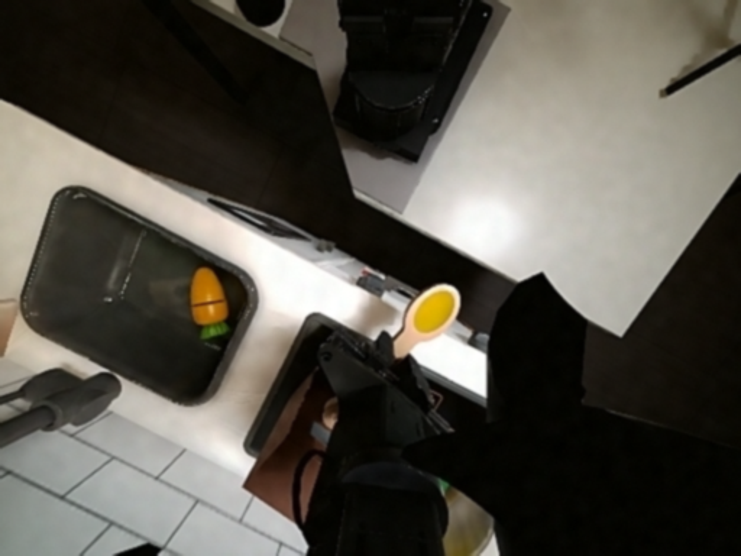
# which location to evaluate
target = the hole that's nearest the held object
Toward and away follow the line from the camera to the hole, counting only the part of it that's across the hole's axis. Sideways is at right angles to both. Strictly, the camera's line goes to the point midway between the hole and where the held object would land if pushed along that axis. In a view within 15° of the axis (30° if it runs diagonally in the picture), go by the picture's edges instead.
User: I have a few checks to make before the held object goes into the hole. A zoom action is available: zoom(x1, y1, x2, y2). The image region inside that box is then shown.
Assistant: zoom(250, 370, 400, 520)
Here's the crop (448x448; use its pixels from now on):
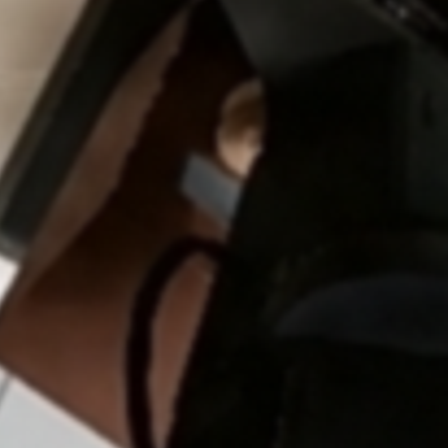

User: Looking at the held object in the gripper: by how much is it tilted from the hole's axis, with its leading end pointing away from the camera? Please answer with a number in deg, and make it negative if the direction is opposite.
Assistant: -5

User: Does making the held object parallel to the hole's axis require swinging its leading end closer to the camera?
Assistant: No

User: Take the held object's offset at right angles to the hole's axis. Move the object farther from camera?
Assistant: No

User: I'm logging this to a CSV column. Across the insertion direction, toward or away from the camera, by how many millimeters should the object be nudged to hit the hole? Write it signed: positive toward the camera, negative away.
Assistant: 9
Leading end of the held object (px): [232, 157]
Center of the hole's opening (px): [226, 199]
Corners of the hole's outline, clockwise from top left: [192, 152], [269, 209], [262, 250], [180, 189]
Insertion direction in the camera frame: [-0.65, 0.75, 0.11]
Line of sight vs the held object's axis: 58 deg
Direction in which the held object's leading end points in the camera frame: [-0.67, 0.74, 0.02]
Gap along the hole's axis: 2 mm
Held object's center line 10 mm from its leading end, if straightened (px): [255, 132]
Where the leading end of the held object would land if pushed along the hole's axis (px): [228, 162]
